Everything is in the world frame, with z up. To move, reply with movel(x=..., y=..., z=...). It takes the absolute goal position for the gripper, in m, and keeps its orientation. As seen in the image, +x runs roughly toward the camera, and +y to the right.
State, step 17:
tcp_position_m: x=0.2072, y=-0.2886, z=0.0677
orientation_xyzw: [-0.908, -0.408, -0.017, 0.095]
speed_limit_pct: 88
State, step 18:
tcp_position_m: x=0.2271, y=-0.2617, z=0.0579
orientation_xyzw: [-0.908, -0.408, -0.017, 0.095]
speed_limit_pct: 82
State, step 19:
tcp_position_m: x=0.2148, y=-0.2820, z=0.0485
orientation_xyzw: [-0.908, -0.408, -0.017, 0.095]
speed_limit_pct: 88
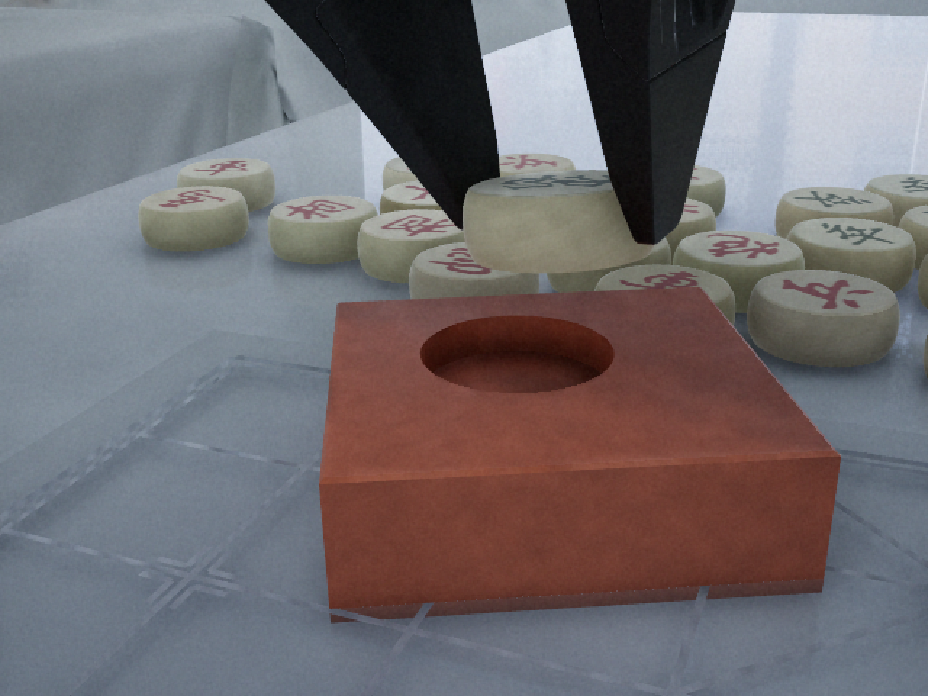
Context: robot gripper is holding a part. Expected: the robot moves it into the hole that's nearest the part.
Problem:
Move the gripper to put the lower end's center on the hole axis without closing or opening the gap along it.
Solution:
movel(x=0.2182, y=-0.2909, z=0.0485)

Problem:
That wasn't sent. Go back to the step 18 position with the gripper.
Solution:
movel(x=0.2271, y=-0.2617, z=0.0579)

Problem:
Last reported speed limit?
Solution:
88%
